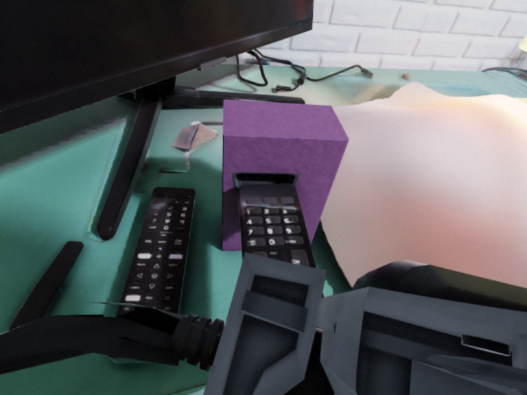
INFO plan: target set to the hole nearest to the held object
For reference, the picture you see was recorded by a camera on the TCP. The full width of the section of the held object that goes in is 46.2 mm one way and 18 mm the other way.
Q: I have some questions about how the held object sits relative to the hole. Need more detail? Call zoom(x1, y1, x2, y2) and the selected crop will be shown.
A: zoom(180, 120, 320, 260)
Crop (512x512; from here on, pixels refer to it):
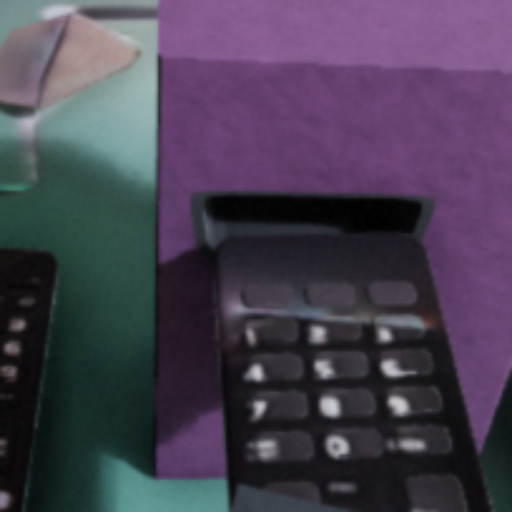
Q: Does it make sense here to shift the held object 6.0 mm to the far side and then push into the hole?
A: Not yet. That move goes the wrong way. Swing the held object's rear end 3° to the near side, pivoting on its leading end. Move the held object 6.0 mm to the near side. Then slide it straight in.
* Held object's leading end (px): [315, 256]
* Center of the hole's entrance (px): [310, 230]
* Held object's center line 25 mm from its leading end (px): [329, 345]
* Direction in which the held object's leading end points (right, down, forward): [-0.11, -0.74, 0.67]
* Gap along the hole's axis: 2.4 mm
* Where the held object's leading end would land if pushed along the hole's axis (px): [314, 249]
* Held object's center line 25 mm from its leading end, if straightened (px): [327, 341]
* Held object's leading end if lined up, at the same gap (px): [311, 237]
